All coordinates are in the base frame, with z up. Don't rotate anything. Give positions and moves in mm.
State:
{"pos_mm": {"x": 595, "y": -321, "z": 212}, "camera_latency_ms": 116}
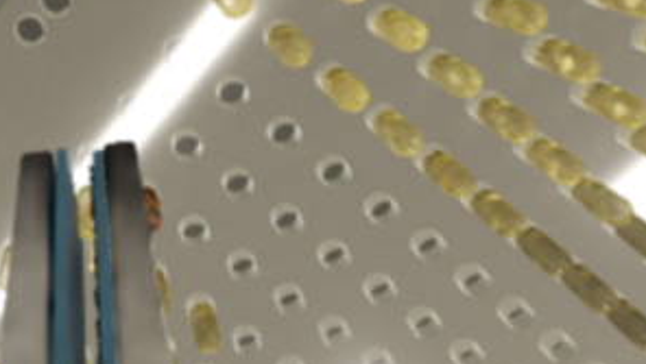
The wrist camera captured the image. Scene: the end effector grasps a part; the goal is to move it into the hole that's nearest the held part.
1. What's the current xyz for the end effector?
{"x": 595, "y": -321, "z": 212}
